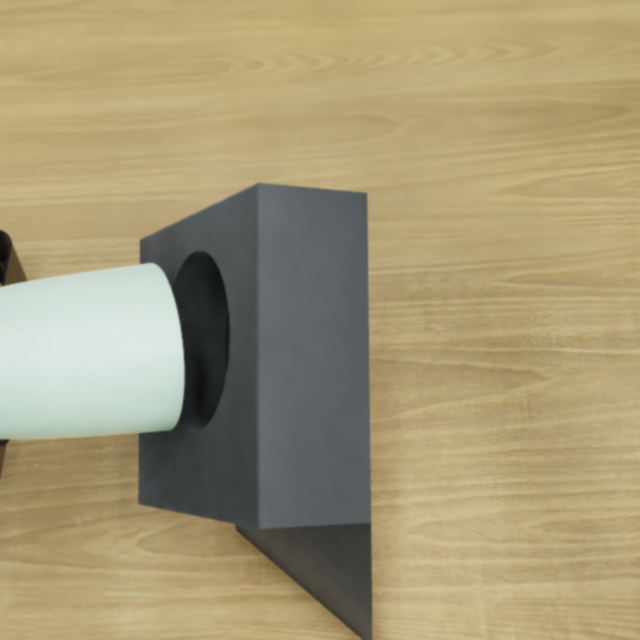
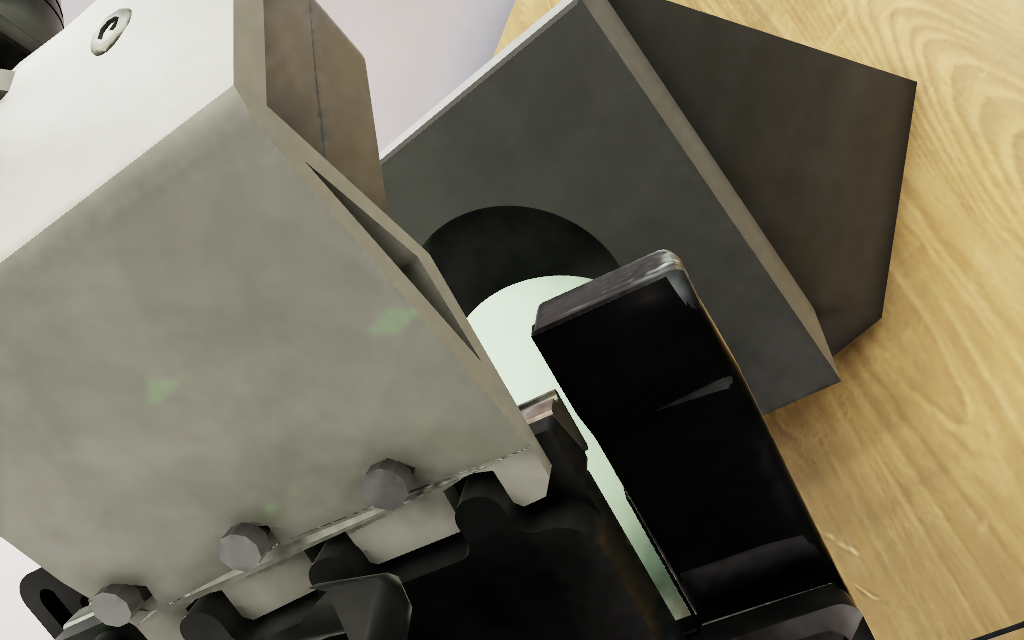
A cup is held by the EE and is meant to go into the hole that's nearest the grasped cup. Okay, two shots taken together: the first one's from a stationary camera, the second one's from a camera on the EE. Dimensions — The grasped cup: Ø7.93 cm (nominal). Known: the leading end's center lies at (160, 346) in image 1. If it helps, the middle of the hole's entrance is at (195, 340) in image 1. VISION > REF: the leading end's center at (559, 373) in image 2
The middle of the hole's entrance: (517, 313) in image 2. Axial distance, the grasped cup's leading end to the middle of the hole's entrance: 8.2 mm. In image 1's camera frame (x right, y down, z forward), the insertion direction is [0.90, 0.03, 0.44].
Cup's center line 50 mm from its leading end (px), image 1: (51, 358)
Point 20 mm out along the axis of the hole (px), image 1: (152, 339)
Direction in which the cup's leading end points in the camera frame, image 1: [0.92, -0.10, 0.39]
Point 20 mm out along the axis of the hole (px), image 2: (508, 344)
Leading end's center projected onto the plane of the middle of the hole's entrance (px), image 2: (562, 360)
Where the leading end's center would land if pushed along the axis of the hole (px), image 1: (176, 346)
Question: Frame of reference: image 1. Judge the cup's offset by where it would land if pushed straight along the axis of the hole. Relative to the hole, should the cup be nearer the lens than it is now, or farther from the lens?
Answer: Nearer
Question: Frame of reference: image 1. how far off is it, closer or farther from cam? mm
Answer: farther, 24.6 mm
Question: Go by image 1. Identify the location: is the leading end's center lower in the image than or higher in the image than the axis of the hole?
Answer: Lower
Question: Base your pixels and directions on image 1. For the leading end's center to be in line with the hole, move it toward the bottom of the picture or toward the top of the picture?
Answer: Up
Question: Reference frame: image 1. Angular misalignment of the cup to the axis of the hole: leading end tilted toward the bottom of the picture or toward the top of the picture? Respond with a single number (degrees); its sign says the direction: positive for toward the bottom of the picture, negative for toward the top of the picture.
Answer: -7
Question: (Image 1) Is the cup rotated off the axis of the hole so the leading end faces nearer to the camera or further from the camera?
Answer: Nearer
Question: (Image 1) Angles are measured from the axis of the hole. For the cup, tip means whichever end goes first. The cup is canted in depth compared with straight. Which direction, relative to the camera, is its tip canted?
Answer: Toward the camera
